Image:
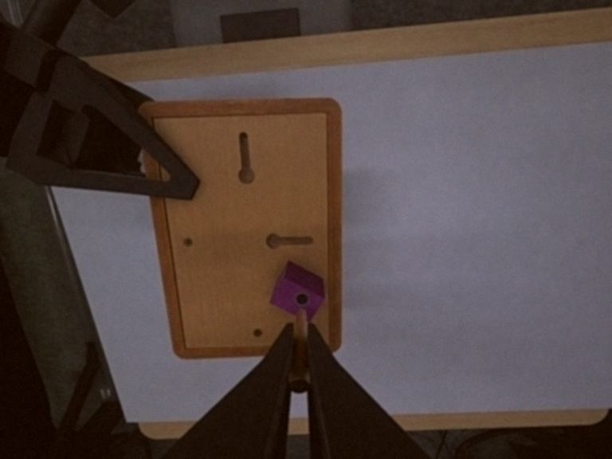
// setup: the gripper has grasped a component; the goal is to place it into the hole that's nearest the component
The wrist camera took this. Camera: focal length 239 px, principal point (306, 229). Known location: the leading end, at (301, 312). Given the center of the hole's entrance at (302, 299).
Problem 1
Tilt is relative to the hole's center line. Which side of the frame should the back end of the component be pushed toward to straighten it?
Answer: Left

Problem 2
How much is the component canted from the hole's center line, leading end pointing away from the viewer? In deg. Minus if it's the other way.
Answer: -5

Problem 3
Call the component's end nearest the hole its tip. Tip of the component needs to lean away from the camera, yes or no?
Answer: Yes

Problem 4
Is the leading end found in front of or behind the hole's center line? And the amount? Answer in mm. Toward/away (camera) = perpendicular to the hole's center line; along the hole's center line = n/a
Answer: 2 mm behind

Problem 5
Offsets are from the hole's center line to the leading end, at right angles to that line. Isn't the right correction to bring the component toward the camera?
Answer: Yes
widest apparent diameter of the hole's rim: 13 px
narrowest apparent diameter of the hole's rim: 11 px
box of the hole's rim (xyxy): [295, 293, 308, 304]
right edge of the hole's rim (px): (308, 299)
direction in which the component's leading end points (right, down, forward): [0.00, -0.32, 0.95]
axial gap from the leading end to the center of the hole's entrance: 10 mm
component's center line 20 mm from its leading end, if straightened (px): (299, 339)
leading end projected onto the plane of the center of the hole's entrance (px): (301, 302)
